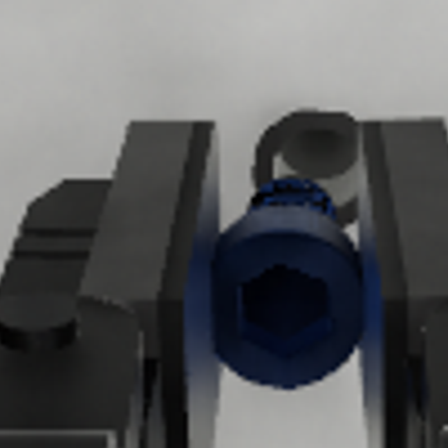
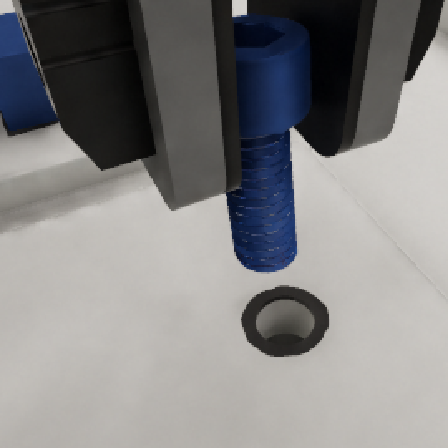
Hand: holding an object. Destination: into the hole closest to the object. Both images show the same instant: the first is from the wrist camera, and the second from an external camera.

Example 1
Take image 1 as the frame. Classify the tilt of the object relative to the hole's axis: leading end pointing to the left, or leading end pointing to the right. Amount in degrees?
Left, 1°
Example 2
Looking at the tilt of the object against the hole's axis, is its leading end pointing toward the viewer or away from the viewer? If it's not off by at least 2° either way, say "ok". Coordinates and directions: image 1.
Away
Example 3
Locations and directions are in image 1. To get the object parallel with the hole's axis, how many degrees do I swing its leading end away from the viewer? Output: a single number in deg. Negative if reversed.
-6
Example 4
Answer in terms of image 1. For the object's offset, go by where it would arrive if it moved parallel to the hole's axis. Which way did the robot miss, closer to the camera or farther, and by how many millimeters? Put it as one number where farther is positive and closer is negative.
-0.8 mm
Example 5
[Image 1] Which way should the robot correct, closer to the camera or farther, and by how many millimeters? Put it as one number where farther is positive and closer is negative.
+0.8 mm
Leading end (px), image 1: (291, 219)
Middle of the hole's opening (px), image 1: (318, 171)
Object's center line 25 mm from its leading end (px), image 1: (287, 299)
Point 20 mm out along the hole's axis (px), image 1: (315, 247)
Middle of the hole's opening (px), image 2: (285, 319)
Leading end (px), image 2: (265, 251)
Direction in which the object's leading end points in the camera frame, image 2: [0.03, 0.79, 0.61]
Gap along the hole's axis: 15.5 mm
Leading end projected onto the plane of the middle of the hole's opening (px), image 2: (268, 321)
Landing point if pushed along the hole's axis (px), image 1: (295, 162)
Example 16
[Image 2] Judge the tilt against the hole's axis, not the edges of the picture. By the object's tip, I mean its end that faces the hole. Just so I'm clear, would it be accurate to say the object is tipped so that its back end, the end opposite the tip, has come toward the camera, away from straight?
No
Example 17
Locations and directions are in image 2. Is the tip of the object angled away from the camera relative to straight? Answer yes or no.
no
